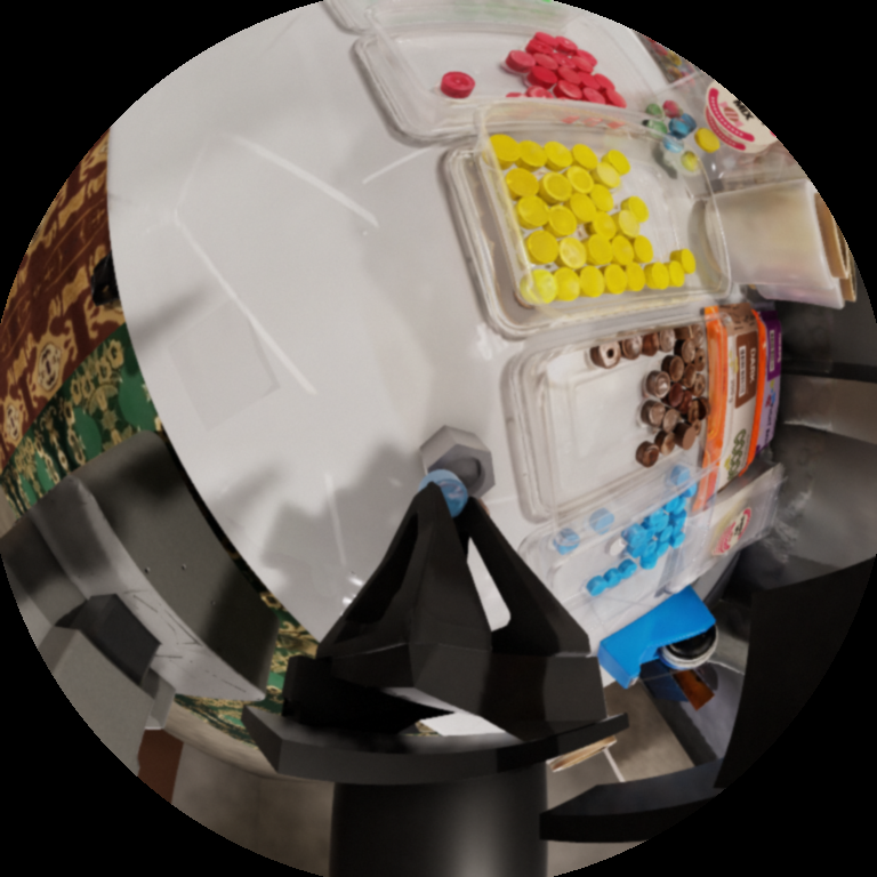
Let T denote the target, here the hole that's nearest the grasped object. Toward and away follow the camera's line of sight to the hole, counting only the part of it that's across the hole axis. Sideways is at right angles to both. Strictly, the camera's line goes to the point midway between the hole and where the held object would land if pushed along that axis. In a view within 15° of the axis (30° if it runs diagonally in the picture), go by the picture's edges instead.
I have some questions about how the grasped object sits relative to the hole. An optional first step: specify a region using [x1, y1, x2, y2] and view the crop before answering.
[340, 390, 510, 560]
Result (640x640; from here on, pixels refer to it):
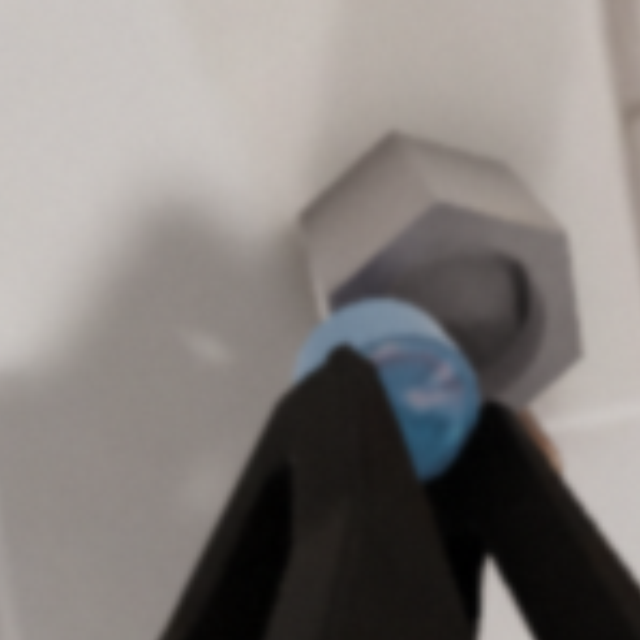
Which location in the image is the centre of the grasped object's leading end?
[371, 371]
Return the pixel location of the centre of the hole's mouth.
[460, 329]
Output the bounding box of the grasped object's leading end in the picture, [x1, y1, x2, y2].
[292, 296, 448, 443]
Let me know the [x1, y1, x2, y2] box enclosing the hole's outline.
[371, 246, 546, 408]
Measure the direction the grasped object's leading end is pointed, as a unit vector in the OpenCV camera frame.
[-0.25, -0.28, 0.93]
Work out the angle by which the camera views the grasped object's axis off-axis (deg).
30°
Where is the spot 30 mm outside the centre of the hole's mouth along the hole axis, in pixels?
[527, 452]
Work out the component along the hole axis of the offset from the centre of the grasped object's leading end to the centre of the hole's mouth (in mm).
10.1 mm
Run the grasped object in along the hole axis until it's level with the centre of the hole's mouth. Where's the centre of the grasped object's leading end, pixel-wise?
[357, 334]
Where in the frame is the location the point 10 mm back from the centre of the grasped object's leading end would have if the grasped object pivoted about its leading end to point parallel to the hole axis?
[387, 414]
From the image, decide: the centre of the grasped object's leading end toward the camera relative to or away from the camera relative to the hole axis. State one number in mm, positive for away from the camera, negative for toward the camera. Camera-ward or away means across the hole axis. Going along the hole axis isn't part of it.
-5.7
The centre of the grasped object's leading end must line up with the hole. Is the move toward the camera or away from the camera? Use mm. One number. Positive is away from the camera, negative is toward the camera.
5.7
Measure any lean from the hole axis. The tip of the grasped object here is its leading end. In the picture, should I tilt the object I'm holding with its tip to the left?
No
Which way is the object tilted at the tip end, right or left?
Left
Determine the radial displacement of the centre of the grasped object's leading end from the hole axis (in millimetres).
13.4 mm
